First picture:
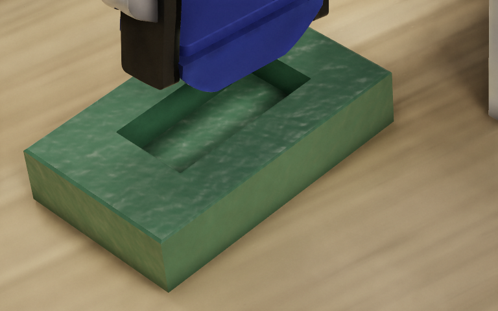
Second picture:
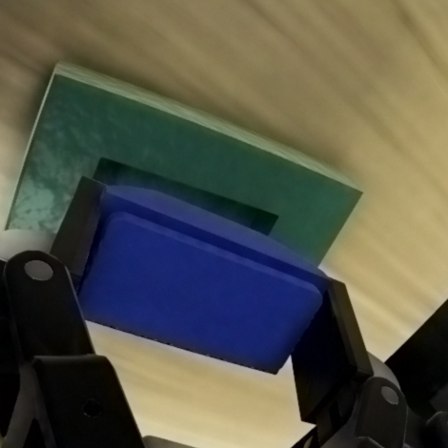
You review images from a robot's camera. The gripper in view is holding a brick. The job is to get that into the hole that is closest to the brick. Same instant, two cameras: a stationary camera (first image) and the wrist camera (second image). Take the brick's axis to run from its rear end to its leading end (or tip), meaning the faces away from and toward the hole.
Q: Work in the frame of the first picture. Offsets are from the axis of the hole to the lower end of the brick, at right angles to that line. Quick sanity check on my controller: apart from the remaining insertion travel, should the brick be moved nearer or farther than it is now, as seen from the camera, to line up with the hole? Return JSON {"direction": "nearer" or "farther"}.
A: {"direction": "farther"}

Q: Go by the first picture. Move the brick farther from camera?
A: Yes

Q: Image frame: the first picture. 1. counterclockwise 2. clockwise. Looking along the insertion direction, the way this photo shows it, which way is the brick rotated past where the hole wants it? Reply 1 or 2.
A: 2

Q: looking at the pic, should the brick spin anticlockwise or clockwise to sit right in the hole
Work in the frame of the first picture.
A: anticlockwise

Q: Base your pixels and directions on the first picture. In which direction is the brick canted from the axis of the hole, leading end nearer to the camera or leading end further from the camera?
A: further

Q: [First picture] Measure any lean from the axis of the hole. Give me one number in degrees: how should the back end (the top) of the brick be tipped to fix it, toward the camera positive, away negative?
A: -1.6°

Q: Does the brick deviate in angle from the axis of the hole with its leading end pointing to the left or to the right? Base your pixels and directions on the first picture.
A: left

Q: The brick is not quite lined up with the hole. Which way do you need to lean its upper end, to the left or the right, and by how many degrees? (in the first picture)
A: To the left, 8.3°

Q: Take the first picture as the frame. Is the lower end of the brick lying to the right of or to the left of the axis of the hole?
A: right
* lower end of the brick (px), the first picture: (220, 48)
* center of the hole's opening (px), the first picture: (214, 105)
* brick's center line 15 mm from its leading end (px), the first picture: (222, 14)
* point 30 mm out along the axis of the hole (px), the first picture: (206, 39)
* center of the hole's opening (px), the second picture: (176, 230)
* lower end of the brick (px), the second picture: (188, 263)
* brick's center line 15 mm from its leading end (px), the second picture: (198, 287)
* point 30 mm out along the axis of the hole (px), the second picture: (196, 283)
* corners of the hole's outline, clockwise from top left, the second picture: (100, 156), (279, 215), (237, 290), (67, 247)
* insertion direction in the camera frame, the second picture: [-0.28, -0.55, 0.79]
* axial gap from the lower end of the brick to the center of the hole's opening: 25.7 mm
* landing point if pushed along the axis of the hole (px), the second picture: (172, 220)
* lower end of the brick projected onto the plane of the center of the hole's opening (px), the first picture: (226, 104)
